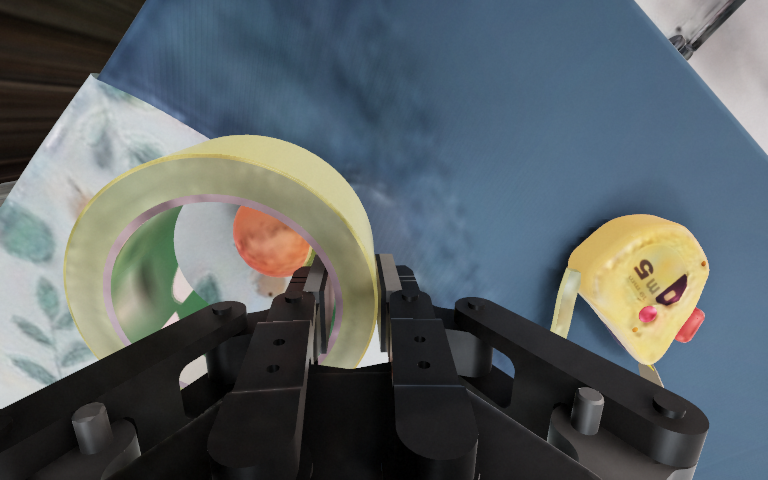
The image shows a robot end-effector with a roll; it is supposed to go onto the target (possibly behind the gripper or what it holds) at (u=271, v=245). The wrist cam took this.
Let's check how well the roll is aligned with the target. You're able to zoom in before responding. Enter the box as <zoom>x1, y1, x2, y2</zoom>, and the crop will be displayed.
<zoom>70, 10, 440, 380</zoom>
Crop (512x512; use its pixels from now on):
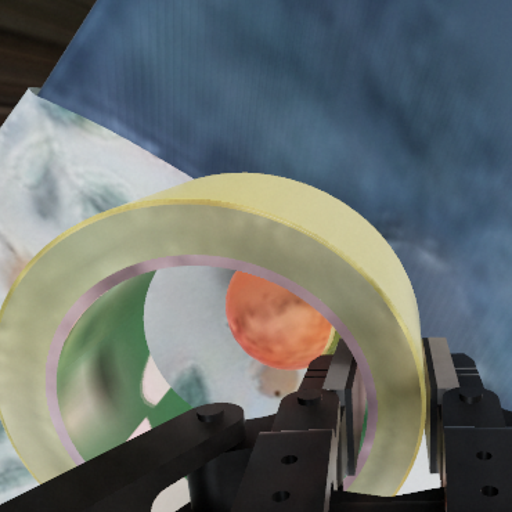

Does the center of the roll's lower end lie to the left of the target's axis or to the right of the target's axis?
left

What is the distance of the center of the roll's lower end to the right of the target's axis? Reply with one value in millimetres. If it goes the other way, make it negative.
-3.5

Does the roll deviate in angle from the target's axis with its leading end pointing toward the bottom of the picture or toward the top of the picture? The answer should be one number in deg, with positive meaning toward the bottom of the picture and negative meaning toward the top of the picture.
-4

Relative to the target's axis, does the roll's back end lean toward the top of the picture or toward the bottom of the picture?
down

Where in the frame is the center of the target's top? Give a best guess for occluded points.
(279,326)

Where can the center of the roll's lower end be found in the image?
(262,335)

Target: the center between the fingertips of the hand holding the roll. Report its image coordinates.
(393,379)

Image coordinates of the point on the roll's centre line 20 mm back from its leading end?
(245,362)

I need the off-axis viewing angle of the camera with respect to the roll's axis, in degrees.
27

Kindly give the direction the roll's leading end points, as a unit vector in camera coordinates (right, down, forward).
[-0.06, -0.37, 0.93]

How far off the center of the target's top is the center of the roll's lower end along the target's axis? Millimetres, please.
9.5 mm

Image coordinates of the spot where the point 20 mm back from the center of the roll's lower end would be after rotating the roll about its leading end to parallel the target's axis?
(245,357)

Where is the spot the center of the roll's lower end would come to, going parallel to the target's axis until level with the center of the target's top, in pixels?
(268,326)
